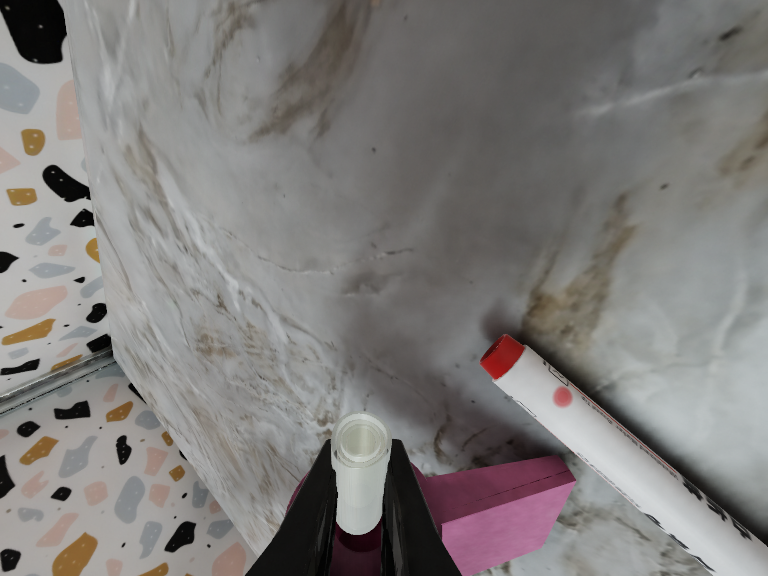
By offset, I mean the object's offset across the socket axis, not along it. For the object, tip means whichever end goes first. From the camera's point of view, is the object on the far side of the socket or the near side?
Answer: The far side
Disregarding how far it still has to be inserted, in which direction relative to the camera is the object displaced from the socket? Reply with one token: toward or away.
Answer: away
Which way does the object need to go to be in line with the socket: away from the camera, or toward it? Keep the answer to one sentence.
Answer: It needs to go toward the camera.
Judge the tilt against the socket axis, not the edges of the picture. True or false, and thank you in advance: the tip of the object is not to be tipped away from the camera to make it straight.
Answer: True
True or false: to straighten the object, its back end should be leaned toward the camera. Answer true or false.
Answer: false
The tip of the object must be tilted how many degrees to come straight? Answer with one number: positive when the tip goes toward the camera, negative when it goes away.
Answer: +6°
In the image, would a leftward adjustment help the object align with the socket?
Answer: No
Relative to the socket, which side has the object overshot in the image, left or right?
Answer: Left
